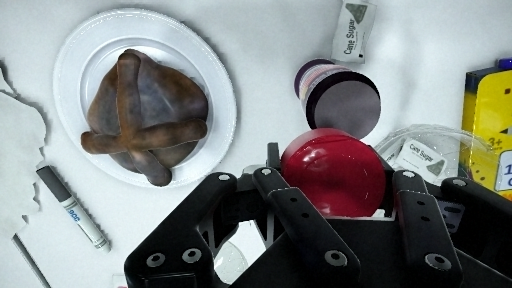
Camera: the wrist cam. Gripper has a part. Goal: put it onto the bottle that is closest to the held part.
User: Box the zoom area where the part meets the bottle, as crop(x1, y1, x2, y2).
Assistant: crop(220, 20, 460, 260)
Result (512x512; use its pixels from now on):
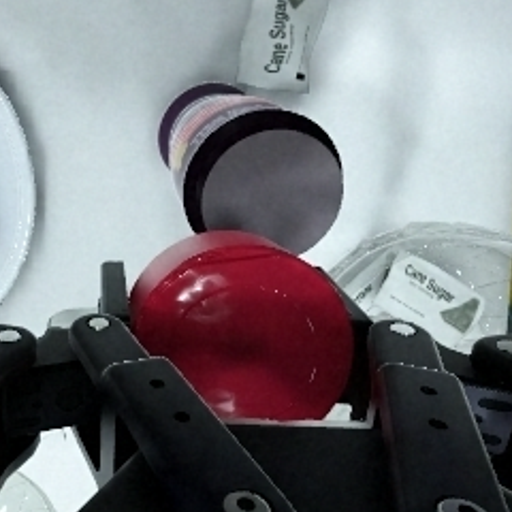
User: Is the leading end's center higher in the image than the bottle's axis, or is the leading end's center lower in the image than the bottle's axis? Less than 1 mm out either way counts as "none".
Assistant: lower
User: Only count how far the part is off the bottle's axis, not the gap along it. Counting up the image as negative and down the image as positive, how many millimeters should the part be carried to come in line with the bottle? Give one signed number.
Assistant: -22 mm
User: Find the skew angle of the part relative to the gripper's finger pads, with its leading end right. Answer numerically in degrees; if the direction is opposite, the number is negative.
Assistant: 0
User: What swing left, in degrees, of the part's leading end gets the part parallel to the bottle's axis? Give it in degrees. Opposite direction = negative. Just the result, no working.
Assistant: 0
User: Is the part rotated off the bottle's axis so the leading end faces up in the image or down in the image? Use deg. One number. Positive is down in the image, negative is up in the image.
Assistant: 11
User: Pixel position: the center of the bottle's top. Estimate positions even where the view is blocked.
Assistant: (271, 199)
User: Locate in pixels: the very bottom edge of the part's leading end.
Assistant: (215, 415)
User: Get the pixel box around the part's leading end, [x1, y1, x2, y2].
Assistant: [123, 230, 318, 415]
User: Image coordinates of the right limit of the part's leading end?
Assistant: (318, 327)
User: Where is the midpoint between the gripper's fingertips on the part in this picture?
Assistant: (205, 289)
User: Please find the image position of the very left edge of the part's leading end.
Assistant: (123, 324)
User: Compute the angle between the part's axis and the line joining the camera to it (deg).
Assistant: 21°
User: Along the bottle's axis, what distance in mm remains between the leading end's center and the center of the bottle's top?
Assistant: 39 mm
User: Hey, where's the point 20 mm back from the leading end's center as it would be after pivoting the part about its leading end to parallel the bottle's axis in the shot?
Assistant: (238, 369)
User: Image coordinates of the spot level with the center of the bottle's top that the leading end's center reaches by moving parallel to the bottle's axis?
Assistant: (196, 266)
